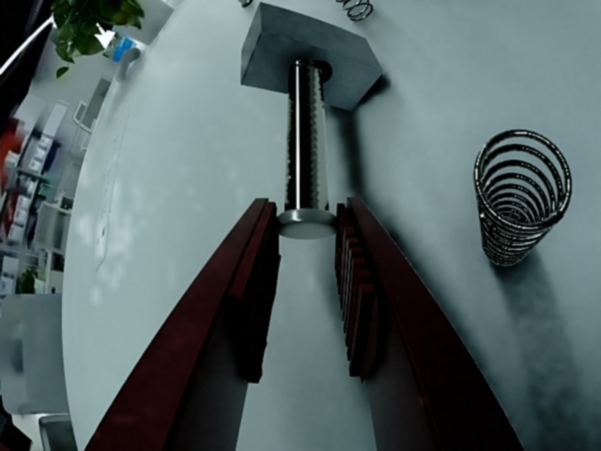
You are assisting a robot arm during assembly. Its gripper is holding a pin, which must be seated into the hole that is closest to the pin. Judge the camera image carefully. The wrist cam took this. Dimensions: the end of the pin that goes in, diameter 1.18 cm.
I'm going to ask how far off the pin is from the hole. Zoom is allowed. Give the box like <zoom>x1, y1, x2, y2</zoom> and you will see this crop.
<zoom>210, 10, 370, 170</zoom>
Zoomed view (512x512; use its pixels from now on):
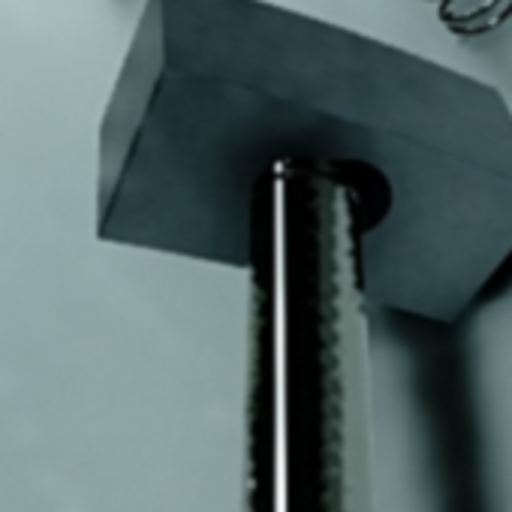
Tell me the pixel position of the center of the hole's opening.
[339, 201]
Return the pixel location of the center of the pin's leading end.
[304, 195]
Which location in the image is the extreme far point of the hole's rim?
[348, 238]
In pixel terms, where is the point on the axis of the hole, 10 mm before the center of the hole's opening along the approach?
[354, 254]
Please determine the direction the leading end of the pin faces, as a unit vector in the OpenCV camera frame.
[0.00, -0.95, 0.30]
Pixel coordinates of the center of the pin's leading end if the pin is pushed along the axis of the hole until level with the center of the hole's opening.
[301, 182]
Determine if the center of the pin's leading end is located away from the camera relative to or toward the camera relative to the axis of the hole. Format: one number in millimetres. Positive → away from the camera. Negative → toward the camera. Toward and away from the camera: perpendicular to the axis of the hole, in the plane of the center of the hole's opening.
-4
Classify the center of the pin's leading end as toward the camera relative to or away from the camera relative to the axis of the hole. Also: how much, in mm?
toward, 4 mm
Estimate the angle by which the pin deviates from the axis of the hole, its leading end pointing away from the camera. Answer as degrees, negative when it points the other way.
-2.2
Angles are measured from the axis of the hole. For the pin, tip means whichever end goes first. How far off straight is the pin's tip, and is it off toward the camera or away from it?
2.2°, toward the camera
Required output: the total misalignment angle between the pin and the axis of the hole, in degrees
8.0°
